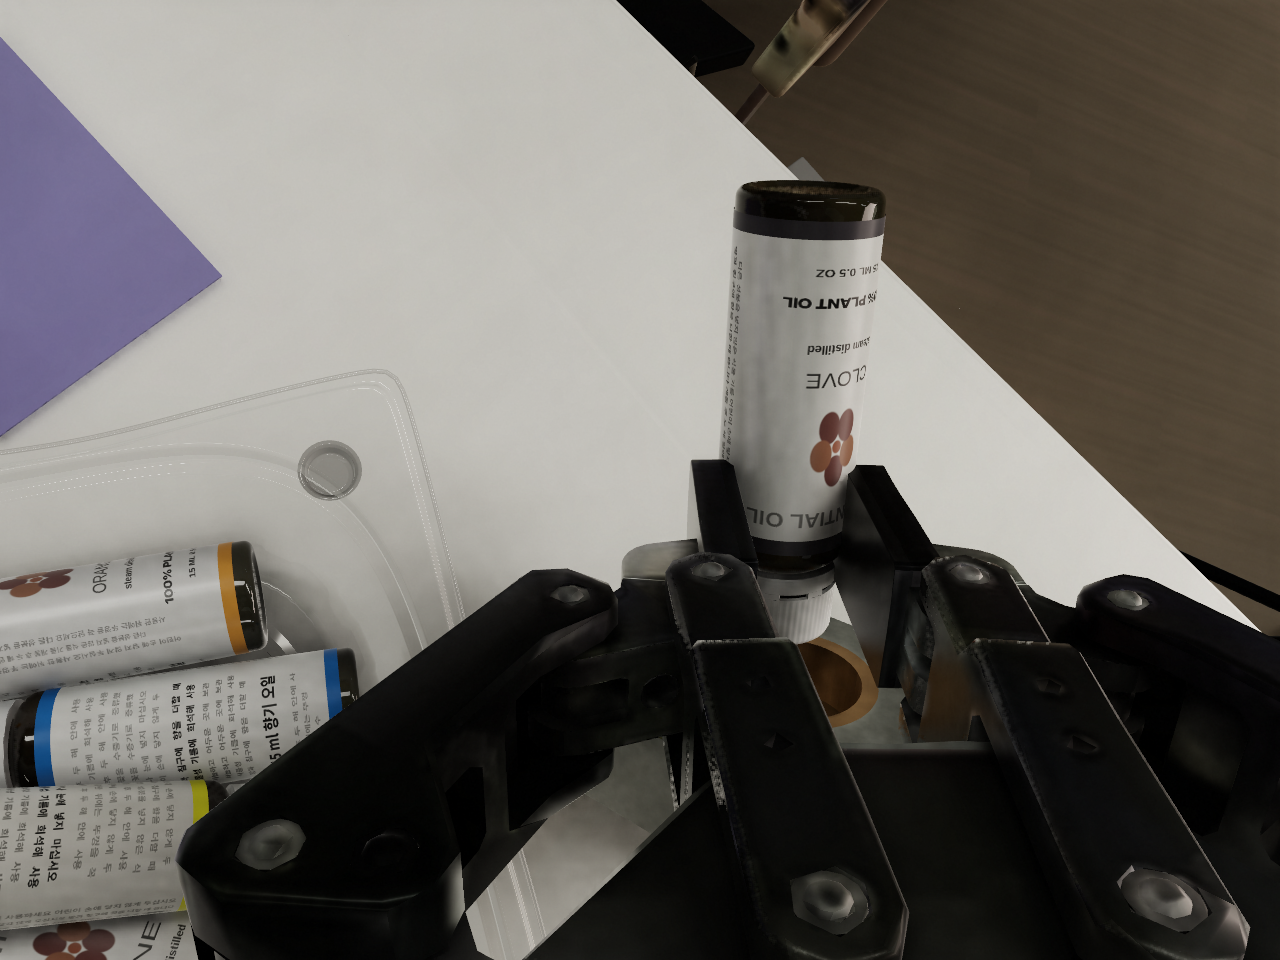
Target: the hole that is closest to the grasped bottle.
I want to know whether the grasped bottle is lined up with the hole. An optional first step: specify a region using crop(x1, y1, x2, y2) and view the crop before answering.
crop(420, 130, 1110, 820)
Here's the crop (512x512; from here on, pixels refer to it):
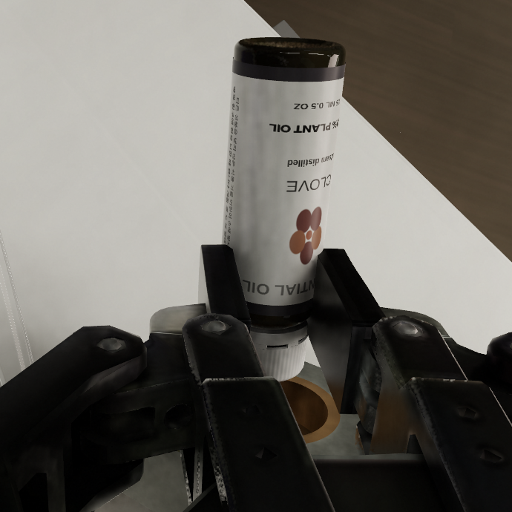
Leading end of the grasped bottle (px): (261, 361)
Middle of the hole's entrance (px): (277, 405)
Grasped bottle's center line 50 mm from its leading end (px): (278, 171)
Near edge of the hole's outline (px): (275, 435)
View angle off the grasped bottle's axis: 59°
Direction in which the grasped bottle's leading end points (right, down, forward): [-0.02, 0.92, 0.39]
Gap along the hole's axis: 7.1 mm
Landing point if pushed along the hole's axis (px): (258, 384)
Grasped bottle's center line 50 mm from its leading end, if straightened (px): (282, 172)
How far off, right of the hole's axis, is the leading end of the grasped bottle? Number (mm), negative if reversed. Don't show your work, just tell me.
-5.3
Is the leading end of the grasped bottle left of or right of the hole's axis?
Left
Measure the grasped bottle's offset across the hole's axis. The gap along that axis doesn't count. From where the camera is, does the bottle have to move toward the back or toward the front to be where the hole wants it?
front
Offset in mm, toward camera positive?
-8.0 mm
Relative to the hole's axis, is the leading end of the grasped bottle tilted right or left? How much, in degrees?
Right, 1°
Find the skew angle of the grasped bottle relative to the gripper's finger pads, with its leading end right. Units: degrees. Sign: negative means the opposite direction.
0
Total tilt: 1°
